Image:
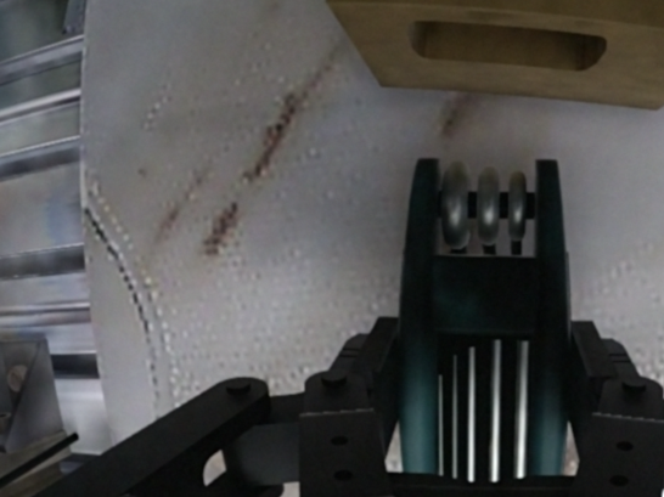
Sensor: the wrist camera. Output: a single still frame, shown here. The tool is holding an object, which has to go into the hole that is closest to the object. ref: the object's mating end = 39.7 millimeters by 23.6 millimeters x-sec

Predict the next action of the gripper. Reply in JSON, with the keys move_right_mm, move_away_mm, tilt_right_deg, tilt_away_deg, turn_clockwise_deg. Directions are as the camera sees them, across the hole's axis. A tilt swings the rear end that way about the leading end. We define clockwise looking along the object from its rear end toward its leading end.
{"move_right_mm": 2.4, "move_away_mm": -9.3, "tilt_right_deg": -3, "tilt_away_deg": 0, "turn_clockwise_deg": 3}

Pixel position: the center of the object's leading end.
x=487, y=158

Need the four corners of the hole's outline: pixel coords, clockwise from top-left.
x=402, y=19, x=615, y=37, x=589, y=72, x=415, y=58

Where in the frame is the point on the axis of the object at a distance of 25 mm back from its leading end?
x=485, y=260

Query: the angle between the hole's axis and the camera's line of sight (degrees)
71.9

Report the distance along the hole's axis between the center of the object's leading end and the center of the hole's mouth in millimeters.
25.9 mm

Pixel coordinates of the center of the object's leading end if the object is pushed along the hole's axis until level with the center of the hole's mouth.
x=495, y=57

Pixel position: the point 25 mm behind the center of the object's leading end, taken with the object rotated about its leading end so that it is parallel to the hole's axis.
x=479, y=260
